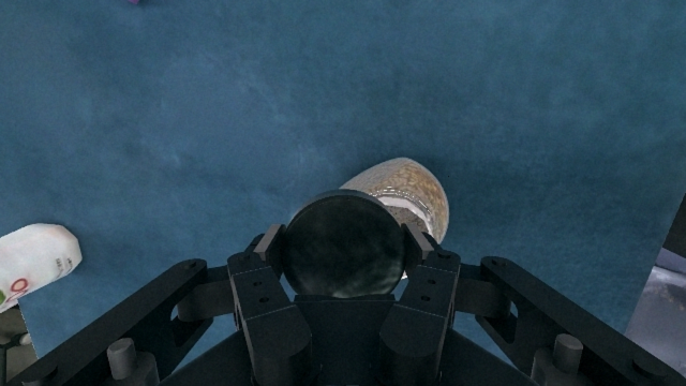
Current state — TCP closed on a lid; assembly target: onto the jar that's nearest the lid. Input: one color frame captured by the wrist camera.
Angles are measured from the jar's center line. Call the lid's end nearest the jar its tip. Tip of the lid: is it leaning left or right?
Left.

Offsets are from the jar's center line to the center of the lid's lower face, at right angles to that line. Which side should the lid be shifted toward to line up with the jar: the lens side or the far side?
the far side

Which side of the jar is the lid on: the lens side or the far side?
the lens side

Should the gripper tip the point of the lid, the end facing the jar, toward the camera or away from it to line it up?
Toward the camera

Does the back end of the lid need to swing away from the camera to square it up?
Yes

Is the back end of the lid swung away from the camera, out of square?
No

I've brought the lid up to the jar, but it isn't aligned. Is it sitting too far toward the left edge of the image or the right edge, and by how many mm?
The left edge, 27 mm

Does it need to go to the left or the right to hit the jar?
right
